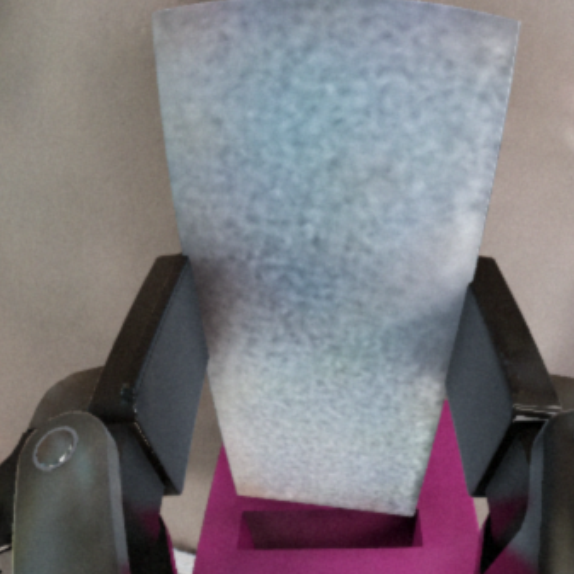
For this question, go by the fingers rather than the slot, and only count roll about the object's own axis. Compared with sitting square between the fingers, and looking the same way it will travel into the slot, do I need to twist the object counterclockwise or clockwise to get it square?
counterclockwise

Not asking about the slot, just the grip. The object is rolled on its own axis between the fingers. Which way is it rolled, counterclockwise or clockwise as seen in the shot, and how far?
Clockwise, 9°

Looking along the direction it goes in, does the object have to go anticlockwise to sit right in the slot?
Yes

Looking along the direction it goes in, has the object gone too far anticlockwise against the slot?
No

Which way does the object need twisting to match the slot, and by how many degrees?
Counterclockwise, 7°

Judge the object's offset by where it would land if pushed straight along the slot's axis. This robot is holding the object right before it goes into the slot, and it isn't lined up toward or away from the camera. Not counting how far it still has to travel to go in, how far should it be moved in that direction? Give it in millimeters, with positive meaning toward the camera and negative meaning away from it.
+2 mm

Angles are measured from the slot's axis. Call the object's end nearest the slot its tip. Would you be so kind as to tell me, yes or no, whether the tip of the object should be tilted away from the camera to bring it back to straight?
No

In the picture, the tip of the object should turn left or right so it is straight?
right

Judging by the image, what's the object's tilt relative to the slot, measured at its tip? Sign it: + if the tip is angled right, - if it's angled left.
-3°
